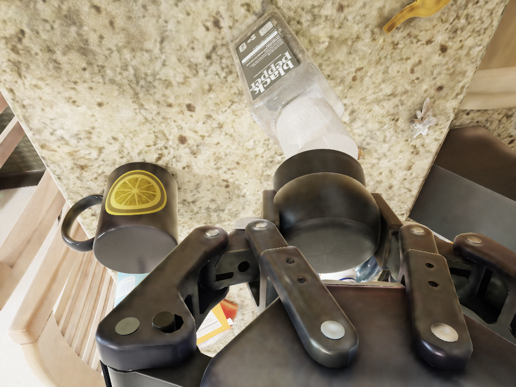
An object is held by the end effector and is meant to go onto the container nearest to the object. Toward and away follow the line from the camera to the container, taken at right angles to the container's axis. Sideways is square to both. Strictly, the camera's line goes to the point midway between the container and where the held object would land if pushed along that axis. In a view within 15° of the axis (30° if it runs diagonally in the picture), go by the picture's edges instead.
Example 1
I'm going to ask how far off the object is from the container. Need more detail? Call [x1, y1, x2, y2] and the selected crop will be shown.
[220, 50, 430, 260]
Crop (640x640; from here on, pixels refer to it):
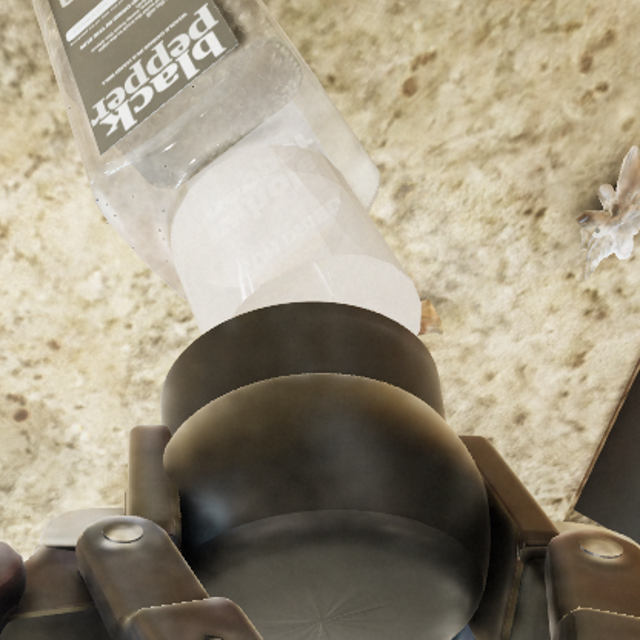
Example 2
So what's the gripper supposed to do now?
Tilt the object's back end 13° right, pivoting on its leading end. Shift the object 8.2 mm right and 13.0 mm to the far side. Then push it straight on.
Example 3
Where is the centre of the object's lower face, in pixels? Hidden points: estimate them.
(297, 402)
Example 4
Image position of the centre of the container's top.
(319, 343)
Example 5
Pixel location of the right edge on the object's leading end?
(435, 363)
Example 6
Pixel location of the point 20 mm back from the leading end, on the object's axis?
(307, 493)
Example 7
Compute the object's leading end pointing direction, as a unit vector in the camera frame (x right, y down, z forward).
[0.03, -0.76, 0.65]
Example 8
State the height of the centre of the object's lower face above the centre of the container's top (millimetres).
23.7
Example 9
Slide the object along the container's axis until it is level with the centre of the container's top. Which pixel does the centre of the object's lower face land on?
(259, 318)
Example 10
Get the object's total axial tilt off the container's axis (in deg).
13
